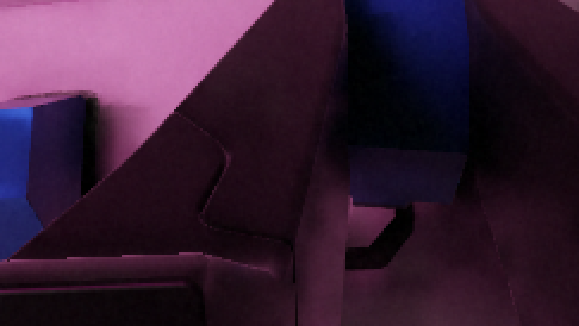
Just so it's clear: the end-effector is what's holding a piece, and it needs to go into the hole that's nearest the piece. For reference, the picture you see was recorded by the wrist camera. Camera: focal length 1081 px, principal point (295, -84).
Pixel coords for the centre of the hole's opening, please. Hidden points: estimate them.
(349, 167)

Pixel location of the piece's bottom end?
(390, 136)

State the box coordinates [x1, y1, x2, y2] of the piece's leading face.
[352, 67, 426, 209]

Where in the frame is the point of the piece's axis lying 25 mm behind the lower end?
(403, 46)

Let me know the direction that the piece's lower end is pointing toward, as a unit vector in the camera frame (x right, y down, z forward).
[0.02, 0.51, 0.86]

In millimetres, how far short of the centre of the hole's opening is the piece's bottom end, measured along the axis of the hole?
Can't tell exactly from nearly end-on: probably 0 to 8 mm. A side view would help.

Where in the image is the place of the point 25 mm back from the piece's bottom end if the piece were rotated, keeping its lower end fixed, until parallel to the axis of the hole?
(372, 68)

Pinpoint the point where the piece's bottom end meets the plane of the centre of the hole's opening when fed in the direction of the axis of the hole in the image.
(392, 144)

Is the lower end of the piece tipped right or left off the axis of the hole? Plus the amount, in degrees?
left, 7°

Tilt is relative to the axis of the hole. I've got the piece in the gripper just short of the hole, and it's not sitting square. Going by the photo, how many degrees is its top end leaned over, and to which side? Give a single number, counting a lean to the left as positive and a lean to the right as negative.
-7°

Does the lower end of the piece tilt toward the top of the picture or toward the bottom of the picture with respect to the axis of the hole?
down

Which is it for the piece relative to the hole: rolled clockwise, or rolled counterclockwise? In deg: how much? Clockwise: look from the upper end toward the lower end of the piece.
clockwise, 6°

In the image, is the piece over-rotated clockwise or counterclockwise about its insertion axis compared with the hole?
clockwise

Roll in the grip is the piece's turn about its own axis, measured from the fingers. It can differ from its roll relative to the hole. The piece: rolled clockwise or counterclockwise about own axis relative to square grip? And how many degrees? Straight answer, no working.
clockwise, 7°

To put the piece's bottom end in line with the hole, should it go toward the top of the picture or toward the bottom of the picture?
down

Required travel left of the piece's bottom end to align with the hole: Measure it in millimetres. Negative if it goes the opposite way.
5

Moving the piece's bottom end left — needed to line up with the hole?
yes
